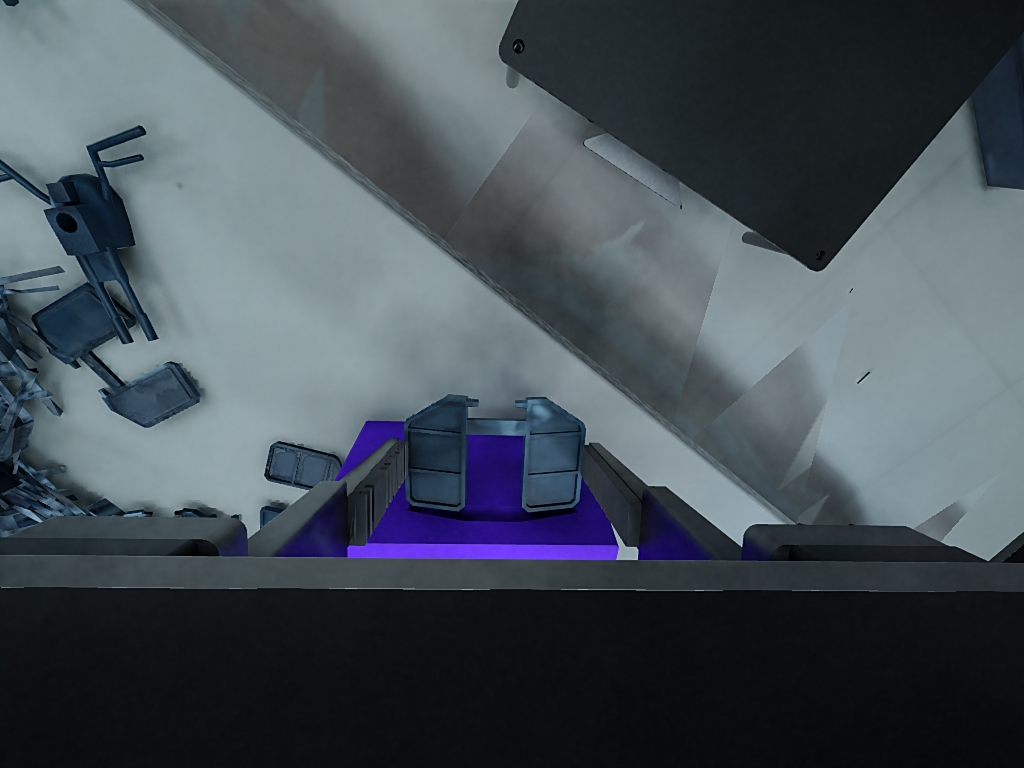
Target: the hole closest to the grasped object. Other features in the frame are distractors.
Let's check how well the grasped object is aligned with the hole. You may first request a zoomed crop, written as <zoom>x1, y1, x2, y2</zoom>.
<zoom>380, 250, 670, 540</zoom>
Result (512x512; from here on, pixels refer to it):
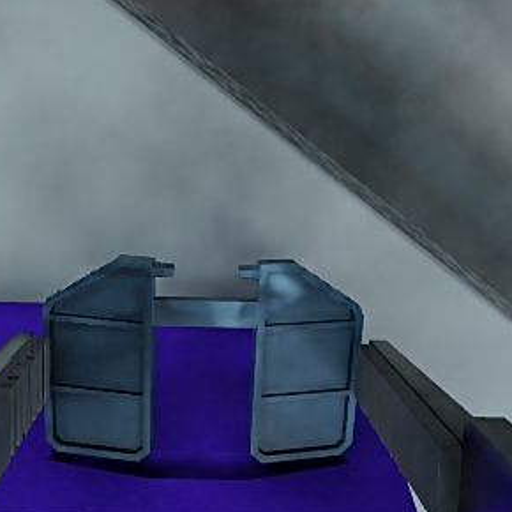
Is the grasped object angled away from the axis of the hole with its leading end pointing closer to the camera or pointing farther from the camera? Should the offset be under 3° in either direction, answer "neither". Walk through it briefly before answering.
Leading end at (200, 454)
30 mm back along its center line: (204, 321)
If it were straight, that would be at (204, 334)
The difference has a component of 14.6 px farther from the camera
At about 2.8 px/mm, that's 14.6 / 2.8 = 5.2 mm
Its back end leans asin(5.2 / 30) = 10° that way, so its leading end points closer to the camera
Answer: Closer
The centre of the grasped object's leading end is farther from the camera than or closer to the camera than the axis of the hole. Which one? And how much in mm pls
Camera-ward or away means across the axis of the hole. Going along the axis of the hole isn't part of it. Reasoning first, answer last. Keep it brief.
Leading end at (200, 454), hole at (200, 464)
Gap along the axis ≈ 5.3 mm
Pushed straight in, it lands at (199, 473)
Its miss has a component of 8.5 px closer to the camera
Scale that way ≈ 3.34 px/mm
Offset = 8.5 / 3.34 = 2.5 mm
Answer: 2.5 mm closer
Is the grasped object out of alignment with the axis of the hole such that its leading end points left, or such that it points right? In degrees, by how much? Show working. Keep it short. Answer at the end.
Leading end at (200, 454)
30 mm back along its center line: (204, 321)
If it were straight, that would be at (204, 334)
The difference has a component of 0.8 px left
At about 5.1 px/mm, that's 0.8 / 5.1 = 0.2 mm
Its back end leans asin(0.2 / 30) = 0° that way
Answer: 0°
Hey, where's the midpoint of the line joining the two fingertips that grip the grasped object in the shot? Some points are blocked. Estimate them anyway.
(202, 366)
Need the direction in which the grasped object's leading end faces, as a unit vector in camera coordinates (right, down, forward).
[-0.04, 0.96, 0.27]
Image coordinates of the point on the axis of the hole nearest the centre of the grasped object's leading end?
(200, 446)
